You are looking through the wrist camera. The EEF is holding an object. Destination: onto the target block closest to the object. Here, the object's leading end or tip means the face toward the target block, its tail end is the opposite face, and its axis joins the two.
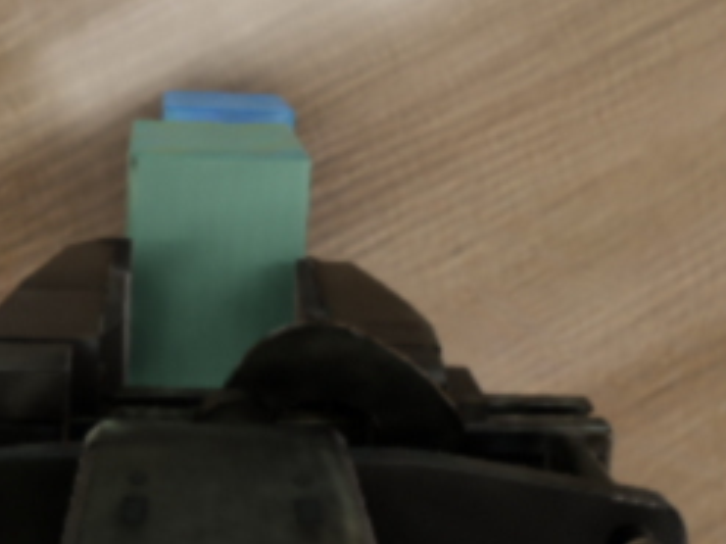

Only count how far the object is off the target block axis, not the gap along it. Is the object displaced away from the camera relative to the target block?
No
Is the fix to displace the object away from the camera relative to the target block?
Yes
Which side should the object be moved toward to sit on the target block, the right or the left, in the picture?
right
